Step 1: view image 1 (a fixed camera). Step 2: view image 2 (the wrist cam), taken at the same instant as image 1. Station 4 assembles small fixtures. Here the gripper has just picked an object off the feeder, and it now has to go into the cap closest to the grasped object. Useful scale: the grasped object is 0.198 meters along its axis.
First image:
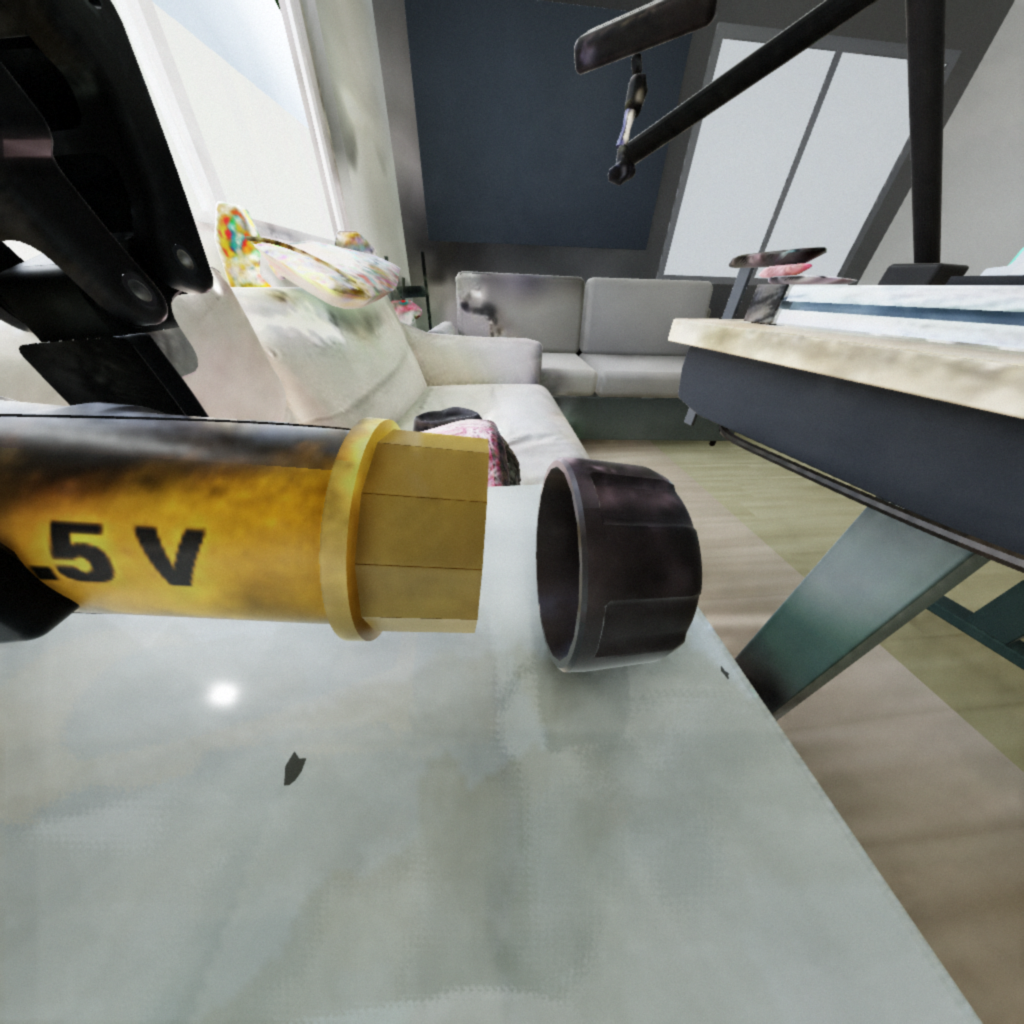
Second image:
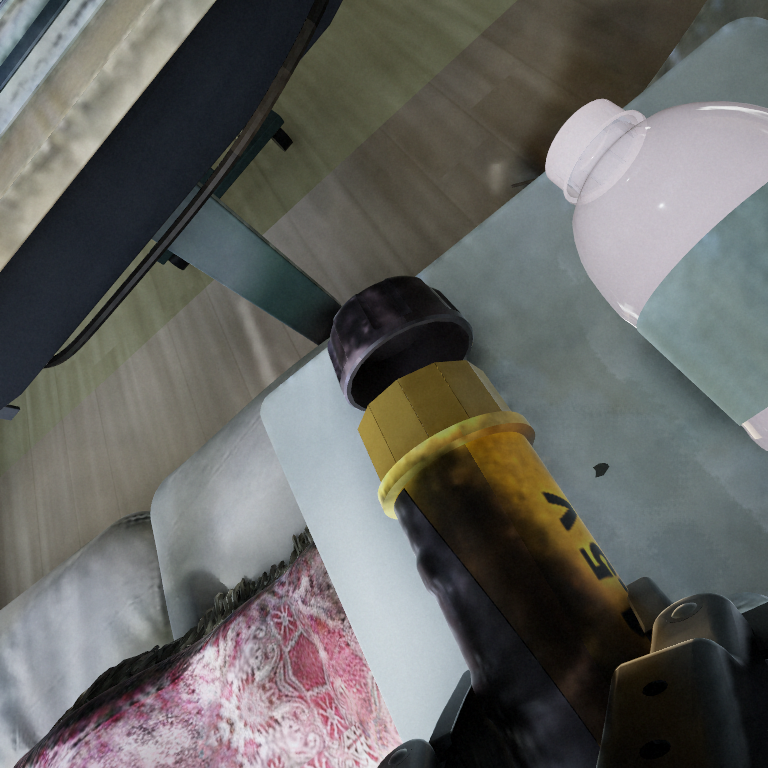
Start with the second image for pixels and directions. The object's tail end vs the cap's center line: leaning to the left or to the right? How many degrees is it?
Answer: Left, 1°
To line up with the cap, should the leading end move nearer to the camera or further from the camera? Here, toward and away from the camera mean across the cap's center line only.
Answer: Further
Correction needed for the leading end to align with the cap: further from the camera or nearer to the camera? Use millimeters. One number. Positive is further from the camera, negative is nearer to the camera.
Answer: 5.6
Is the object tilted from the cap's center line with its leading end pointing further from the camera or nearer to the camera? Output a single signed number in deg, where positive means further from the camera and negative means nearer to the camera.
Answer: 4
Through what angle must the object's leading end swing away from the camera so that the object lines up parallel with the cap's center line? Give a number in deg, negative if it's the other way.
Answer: -4
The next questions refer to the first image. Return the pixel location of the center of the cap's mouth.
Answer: [551, 559]
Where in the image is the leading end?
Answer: [480, 533]
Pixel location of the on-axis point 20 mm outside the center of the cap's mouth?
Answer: [473, 559]
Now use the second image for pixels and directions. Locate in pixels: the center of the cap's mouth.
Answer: [411, 369]
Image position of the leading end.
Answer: [422, 409]
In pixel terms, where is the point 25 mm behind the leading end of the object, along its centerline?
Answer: [459, 473]
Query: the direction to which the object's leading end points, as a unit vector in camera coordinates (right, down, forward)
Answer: [-0.39, -0.73, 0.56]
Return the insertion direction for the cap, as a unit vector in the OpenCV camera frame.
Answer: [-0.42, -0.76, 0.50]
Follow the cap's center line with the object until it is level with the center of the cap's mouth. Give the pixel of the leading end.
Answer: [398, 368]
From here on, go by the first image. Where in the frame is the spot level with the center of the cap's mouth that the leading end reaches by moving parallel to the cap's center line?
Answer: [553, 534]
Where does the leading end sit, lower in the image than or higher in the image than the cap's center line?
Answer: Higher
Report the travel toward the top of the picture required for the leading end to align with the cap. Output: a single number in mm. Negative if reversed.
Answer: -6.4
